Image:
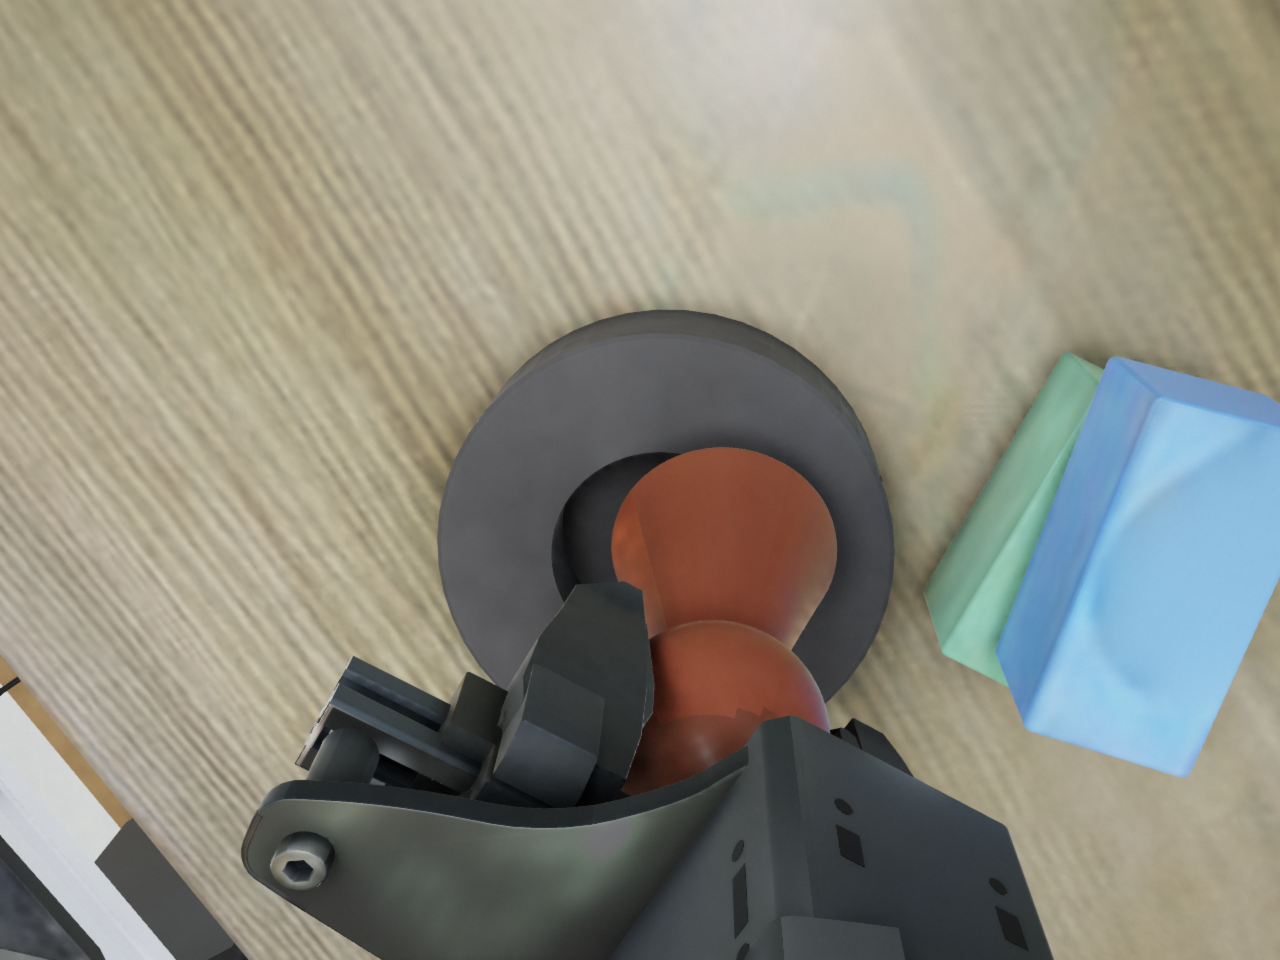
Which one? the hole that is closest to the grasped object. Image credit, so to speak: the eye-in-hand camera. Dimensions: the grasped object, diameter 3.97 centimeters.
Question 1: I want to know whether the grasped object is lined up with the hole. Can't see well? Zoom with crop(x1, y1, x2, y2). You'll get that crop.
crop(430, 240, 1050, 860)
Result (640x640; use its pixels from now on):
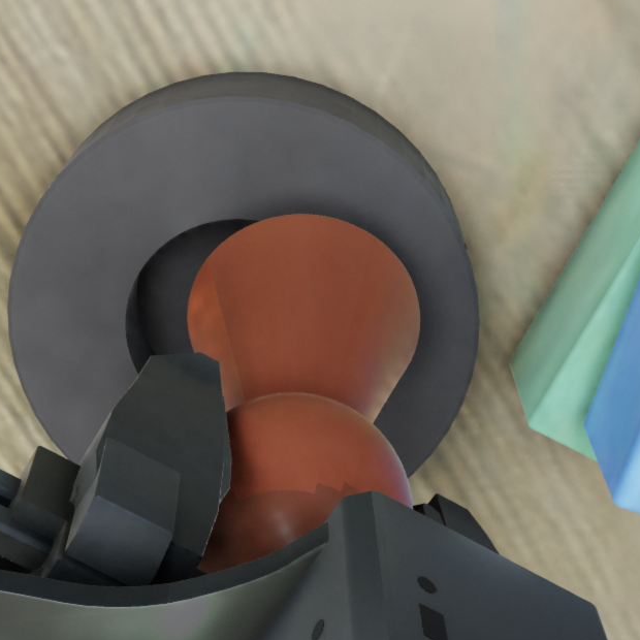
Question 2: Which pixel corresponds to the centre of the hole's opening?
(240, 329)
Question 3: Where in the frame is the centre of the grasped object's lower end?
(303, 317)
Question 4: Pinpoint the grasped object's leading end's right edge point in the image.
(418, 330)
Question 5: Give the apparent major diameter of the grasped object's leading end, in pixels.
231 px
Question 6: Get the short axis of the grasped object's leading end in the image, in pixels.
204 px
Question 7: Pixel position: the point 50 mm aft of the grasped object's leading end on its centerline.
(293, 484)
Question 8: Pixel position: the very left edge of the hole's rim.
(125, 315)
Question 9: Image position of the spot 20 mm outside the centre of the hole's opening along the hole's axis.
(232, 373)
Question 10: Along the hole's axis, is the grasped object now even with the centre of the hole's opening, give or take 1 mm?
No
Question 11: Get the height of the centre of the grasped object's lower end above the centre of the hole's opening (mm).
14.1 mm
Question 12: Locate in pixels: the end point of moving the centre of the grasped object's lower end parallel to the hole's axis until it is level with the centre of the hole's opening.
(304, 288)
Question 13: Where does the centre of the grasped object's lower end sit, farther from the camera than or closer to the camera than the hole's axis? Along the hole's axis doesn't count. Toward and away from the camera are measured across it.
Closer
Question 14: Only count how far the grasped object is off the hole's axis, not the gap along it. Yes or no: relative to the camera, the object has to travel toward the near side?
No
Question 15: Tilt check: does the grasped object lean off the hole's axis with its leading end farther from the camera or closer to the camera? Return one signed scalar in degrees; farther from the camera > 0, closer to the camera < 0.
-6
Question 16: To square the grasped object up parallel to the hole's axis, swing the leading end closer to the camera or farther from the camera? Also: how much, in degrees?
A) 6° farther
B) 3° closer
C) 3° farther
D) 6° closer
A
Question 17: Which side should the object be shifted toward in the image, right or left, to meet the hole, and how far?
Left, 10.9 mm
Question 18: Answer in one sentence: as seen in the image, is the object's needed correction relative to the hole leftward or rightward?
Its needed correction is leftward.
